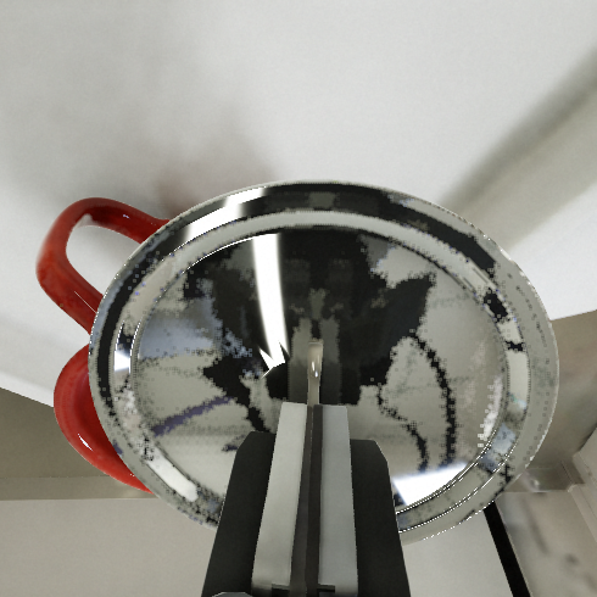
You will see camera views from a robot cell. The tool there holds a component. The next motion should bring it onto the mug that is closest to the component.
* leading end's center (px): (312, 402)
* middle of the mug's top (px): (211, 436)
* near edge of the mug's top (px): (207, 323)
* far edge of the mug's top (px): (212, 506)
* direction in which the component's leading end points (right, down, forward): [0.08, -0.46, 0.89]
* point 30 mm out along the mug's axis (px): (192, 541)
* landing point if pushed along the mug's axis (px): (310, 363)
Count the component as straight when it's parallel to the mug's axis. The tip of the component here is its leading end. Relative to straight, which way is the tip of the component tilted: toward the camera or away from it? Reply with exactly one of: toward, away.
away
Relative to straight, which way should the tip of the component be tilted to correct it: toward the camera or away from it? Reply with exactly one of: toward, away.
toward
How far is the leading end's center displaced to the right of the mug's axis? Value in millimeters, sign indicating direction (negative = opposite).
25.7
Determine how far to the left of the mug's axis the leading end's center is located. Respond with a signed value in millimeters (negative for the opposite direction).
-25.7
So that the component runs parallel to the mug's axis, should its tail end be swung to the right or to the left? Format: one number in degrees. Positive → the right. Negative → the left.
5
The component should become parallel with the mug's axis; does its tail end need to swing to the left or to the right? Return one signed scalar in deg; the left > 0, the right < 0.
-5
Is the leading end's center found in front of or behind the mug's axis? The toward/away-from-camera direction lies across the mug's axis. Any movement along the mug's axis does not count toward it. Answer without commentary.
in front
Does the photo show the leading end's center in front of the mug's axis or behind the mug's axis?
in front
